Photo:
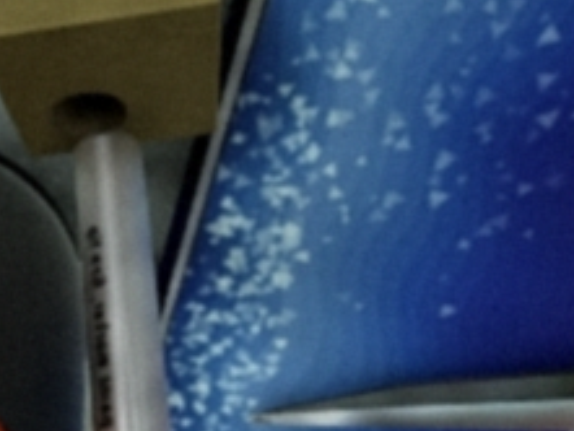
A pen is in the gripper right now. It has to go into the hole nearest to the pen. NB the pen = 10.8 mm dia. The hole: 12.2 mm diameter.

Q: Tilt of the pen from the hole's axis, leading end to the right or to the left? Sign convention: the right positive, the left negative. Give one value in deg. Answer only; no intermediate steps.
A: 0
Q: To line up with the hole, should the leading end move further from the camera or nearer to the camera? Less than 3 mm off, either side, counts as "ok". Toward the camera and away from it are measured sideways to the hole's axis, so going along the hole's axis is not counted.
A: Nearer
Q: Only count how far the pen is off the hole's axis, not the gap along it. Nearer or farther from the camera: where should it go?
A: nearer
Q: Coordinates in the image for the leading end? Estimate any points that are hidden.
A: [107, 145]
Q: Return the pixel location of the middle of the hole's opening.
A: [88, 115]
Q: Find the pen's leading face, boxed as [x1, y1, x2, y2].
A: [73, 127, 140, 161]
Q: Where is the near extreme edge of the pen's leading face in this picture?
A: [106, 128]
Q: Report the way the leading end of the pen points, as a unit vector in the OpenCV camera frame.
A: [-0.08, -0.92, 0.39]
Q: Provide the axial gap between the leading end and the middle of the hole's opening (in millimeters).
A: 2.5 mm
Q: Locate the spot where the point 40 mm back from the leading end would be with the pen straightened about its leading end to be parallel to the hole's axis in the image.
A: [129, 397]
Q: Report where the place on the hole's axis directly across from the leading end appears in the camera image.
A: [89, 129]
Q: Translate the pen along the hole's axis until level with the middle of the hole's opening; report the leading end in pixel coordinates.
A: [106, 132]
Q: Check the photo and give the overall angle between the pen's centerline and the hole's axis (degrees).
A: 0°
